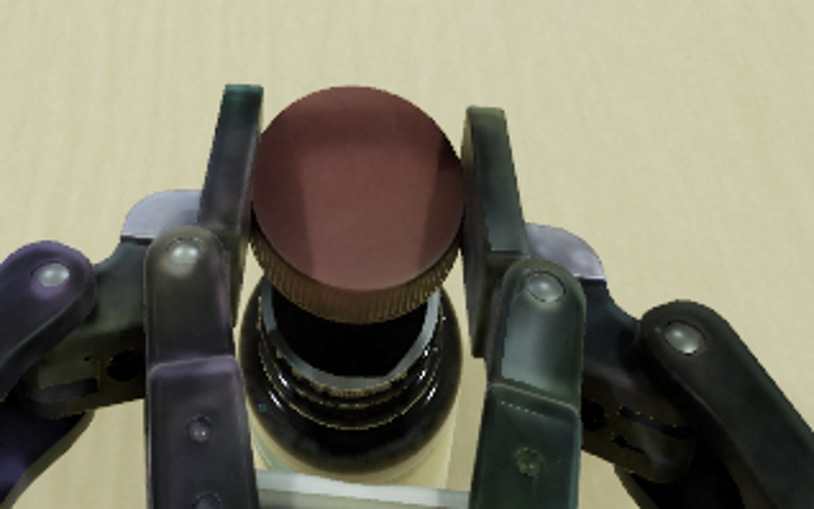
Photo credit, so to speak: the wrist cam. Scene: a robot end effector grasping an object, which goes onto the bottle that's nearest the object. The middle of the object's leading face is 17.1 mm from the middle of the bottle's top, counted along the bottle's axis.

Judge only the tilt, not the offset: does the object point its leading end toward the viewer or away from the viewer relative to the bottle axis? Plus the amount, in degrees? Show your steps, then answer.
If it were straight, the object would be seen about 29° from end-on
It's seen about 28° from end-on
Its tail end leans 29 - 28 = 1° toward the viewer, so its leading end points away from the viewer
So: 1 degree away

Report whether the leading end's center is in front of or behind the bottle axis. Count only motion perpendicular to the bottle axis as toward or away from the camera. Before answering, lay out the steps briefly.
Leading end at (353, 208), bottle at (349, 289)
Gap along the axis ≈ 17.1 mm
Pushed straight on, it lands at (353, 253)
Its miss has a component of 36.1 px away from the viewer
Scale that way ≈ 5.09 px/mm
Offset = 36.1 / 5.09 = 7.1 mm
So: Behind

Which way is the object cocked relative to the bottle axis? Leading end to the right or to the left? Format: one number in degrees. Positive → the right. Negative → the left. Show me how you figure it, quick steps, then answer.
Leading end at (353, 208)
10 mm back along its center line: (357, 180)
If it were straight, that would be at (353, 179)
The difference has a component of 3.8 px to the right
At about 5.42 px/mm, that's 3.8 / 5.42 = 0.7 mm
Its tail end leans asin(0.7 / 10) = 4° that way, so its leading end points to the left
So: -4

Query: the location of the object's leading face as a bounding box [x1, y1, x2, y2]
[244, 111, 462, 323]

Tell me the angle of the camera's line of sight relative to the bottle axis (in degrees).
25
